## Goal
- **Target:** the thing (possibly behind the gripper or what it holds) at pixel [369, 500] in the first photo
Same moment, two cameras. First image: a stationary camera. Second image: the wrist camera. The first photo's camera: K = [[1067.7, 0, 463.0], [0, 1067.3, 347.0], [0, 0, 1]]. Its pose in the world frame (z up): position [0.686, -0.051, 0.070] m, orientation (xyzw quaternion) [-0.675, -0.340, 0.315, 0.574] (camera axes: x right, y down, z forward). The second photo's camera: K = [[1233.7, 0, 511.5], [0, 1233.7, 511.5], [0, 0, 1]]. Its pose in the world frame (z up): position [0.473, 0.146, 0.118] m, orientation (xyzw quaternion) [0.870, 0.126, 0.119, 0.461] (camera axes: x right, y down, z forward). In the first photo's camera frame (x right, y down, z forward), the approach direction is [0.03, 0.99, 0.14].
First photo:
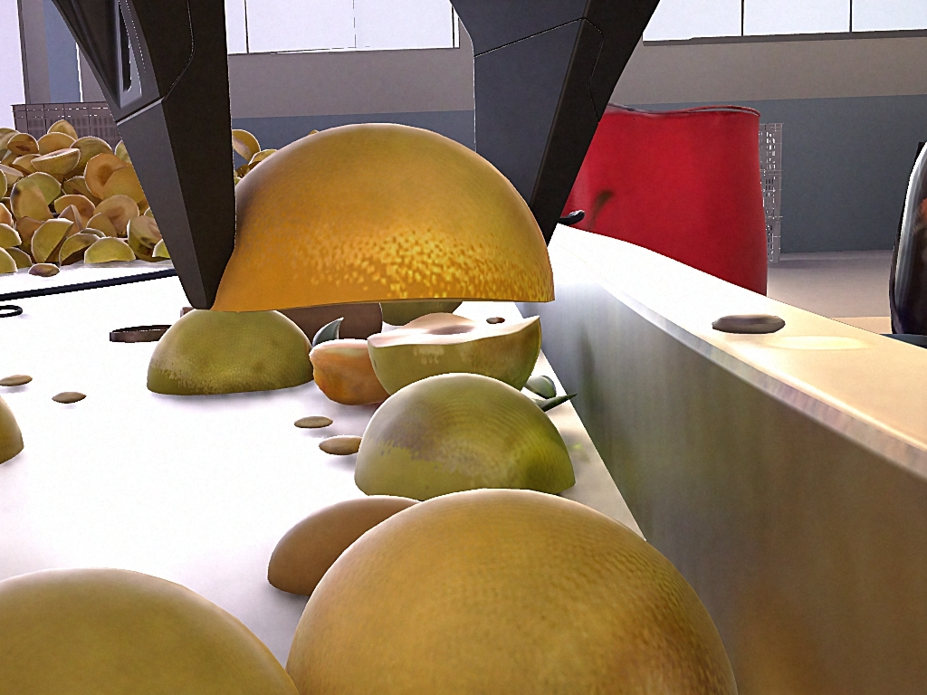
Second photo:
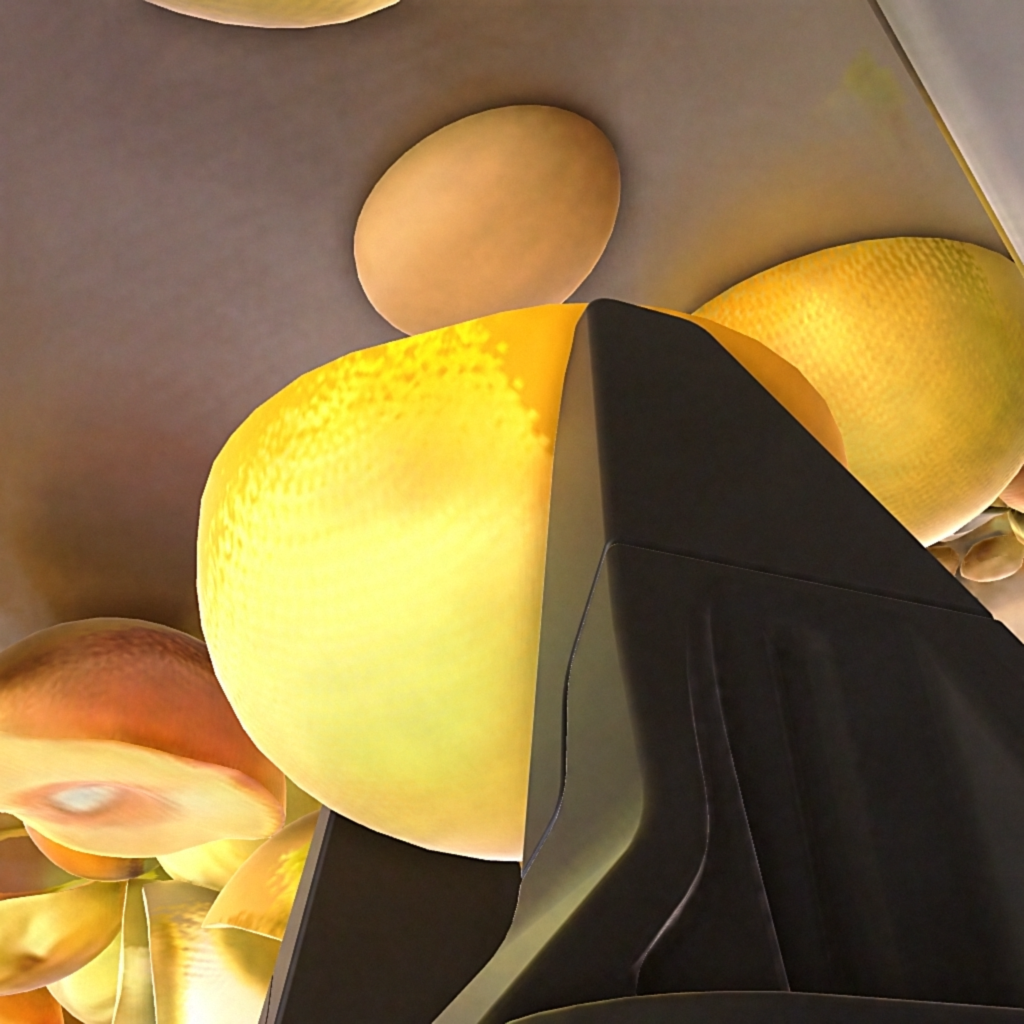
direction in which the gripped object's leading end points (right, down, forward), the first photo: [0.01, 1.00, 0.08]
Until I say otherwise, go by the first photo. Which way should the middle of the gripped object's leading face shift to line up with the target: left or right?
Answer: left
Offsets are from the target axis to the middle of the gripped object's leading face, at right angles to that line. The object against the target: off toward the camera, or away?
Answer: away
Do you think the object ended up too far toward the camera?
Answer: No
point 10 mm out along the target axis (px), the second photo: (501, 359)
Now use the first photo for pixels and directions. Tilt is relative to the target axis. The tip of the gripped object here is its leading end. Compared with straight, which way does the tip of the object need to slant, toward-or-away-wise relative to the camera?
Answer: Away from the camera
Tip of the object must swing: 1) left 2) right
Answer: 2
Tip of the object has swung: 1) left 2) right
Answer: 1
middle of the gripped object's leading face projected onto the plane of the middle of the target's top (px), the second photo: (496, 271)
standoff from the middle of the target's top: 0.0362 m
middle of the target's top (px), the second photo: (494, 297)
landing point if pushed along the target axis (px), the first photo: (386, 495)
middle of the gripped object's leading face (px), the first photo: (377, 306)
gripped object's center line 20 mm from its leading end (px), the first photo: (376, 197)
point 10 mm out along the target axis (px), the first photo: (367, 448)
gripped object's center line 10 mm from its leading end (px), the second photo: (534, 609)
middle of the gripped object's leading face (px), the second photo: (526, 527)
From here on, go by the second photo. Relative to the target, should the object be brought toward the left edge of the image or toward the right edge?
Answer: It should be brought toward the left edge.
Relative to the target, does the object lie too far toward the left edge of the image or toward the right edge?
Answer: It lies too far toward the right edge.
